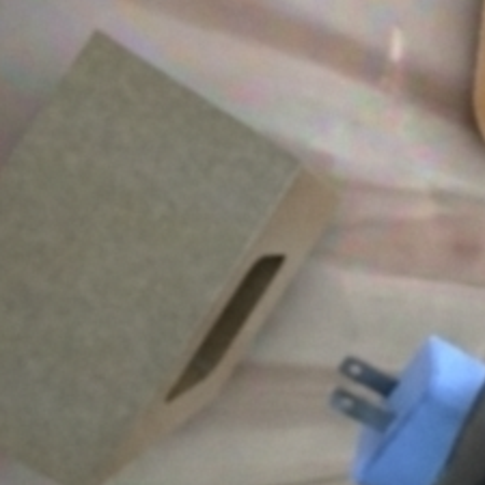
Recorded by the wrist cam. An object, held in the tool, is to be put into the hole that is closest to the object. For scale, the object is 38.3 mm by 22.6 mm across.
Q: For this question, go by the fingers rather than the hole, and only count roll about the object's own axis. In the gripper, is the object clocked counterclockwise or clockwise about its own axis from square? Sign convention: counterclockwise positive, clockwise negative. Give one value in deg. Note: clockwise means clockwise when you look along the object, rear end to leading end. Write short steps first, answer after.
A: Across its leading end, its midline runs from (331, 385) to (343, 368)
Square in the fingers, that would run from (331, 385) to (343, 368)
So it's rolled about 0°
So: 0
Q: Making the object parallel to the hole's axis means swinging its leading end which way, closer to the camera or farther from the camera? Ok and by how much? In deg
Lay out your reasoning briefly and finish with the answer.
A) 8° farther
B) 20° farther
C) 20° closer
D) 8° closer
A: If it were straight, the object would be seen about 91° from end-on
It's seen about 99° from end-on
Its rear end leans 99 - 91 = 8° farther from the camera, so its leading end points closer to the camera
So: A
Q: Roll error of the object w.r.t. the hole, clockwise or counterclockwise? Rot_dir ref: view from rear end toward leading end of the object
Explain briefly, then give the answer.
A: Across its leading end, its midline runs from (331, 385) to (343, 368)
Matched to the hole, that would run from (331, 387) to (344, 366)
So it's rolled about 17° counterclockwise
So: counterclockwise
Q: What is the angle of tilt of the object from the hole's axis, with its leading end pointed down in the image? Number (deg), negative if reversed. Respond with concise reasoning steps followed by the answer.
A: Leading end at (337, 376)
30 mm back along its center line: (436, 429)
If it were straight, that would be at (439, 437)
The difference has a component of 6.7 px up in the image
At about 4.12 px/mm, that's 6.7 / 4.12 = 1.6 mm
Its rear end leans asin(1.6 / 30) = 3° that way, so its leading end points down in the image
So: 3
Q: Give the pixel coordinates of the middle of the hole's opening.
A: (231, 322)
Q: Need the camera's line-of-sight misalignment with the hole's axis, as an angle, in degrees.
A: 76
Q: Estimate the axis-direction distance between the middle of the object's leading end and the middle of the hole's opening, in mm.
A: 29.3
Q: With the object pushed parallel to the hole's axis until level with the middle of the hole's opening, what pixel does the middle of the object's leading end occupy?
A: (233, 314)
